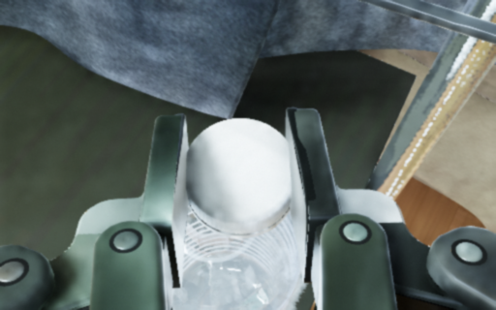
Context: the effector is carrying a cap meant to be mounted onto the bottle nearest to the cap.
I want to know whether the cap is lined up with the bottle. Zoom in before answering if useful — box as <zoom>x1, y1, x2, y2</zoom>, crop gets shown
<zoom>150, 70, 370, 290</zoom>
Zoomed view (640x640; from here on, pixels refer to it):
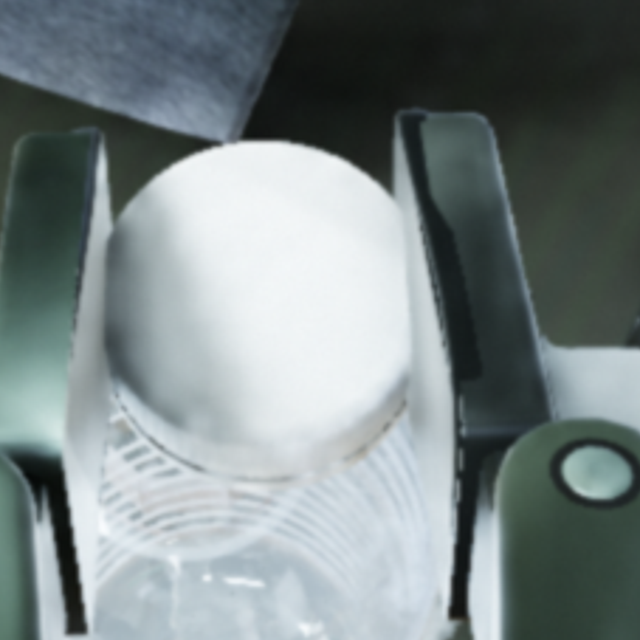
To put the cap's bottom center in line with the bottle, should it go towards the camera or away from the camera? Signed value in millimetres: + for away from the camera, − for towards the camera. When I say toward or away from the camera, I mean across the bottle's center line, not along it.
+4.0
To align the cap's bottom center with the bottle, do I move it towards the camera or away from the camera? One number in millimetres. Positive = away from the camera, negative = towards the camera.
+4.0
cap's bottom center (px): (263, 337)
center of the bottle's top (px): (181, 386)
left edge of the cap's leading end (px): (103, 349)
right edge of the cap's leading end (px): (423, 325)
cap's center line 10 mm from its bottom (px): (261, 292)
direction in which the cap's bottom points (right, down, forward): [0.01, 0.42, 0.91]
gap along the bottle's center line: 21.9 mm
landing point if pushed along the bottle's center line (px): (263, 418)
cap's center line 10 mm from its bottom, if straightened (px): (264, 292)
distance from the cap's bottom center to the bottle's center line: 9.0 mm
